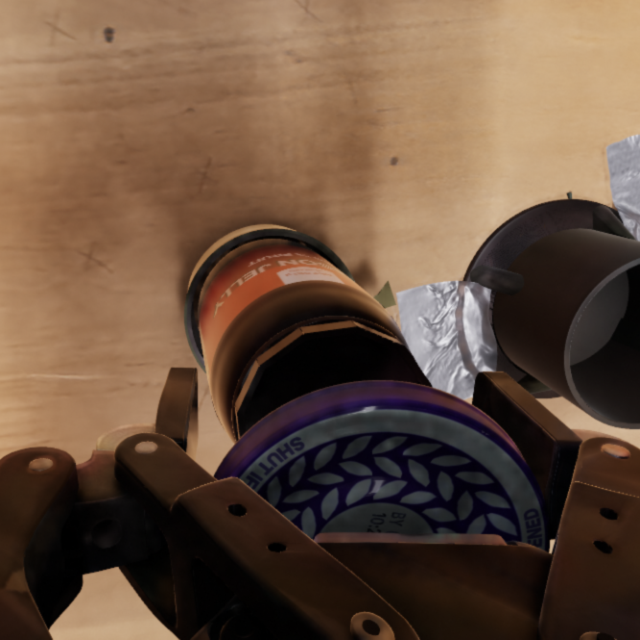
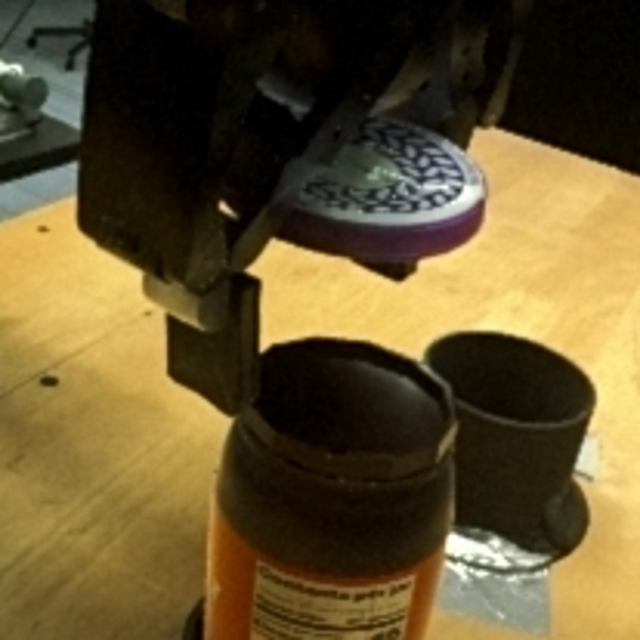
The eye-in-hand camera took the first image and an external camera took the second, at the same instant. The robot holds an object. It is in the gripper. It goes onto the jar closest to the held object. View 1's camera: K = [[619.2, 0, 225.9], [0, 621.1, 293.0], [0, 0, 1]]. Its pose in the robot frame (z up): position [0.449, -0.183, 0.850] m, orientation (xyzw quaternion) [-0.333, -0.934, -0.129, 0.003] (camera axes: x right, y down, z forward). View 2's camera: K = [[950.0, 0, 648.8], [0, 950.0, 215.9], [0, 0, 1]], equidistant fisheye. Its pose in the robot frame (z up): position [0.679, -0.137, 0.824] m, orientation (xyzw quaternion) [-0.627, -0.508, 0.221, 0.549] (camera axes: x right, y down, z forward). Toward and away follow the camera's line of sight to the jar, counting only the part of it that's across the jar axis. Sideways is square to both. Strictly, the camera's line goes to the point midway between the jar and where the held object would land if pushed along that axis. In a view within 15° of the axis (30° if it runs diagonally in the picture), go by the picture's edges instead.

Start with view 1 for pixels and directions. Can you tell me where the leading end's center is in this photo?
[367, 533]
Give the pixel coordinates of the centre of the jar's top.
[338, 424]
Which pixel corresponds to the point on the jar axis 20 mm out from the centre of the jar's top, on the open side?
[358, 457]
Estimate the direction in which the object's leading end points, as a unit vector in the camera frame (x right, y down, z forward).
[0.00, -0.28, 0.96]
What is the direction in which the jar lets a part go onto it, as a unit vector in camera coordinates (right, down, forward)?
[-0.09, -0.24, 0.97]
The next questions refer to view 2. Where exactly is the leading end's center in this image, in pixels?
[348, 188]
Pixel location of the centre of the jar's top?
[351, 391]
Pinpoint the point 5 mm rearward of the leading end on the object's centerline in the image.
[352, 169]
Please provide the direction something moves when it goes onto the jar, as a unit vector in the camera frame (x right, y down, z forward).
[-0.28, 0.91, 0.30]
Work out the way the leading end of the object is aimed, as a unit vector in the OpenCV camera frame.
[-0.30, 0.87, 0.39]
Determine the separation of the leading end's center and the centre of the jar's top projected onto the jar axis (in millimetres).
60 mm
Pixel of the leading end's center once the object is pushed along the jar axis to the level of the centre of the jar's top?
[313, 398]
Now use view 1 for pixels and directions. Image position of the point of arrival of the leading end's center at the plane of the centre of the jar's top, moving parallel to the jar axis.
[303, 408]
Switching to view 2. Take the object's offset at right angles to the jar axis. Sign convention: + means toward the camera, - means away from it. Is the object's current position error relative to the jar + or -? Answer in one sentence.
The error is +.
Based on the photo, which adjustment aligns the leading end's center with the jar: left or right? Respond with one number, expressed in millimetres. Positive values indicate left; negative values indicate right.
-10
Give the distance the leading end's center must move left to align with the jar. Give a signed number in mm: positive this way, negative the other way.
-10
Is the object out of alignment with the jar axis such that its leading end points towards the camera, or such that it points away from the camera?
away
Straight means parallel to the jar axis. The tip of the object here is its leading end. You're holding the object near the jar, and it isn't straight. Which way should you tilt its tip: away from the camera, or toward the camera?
toward
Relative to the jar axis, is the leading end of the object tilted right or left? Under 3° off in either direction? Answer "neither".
neither
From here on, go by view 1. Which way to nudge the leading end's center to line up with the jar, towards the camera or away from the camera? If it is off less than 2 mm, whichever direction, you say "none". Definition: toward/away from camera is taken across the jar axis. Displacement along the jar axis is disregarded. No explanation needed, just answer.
away
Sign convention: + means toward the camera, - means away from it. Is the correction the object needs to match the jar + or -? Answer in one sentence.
The correction is -.
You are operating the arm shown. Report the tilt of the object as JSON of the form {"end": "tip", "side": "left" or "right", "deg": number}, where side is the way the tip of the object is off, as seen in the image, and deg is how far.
{"end": "tip", "side": "right", "deg": 5.8}
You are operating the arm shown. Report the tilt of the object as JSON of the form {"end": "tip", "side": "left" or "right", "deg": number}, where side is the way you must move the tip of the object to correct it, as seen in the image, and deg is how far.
{"end": "tip", "side": "left", "deg": 5.8}
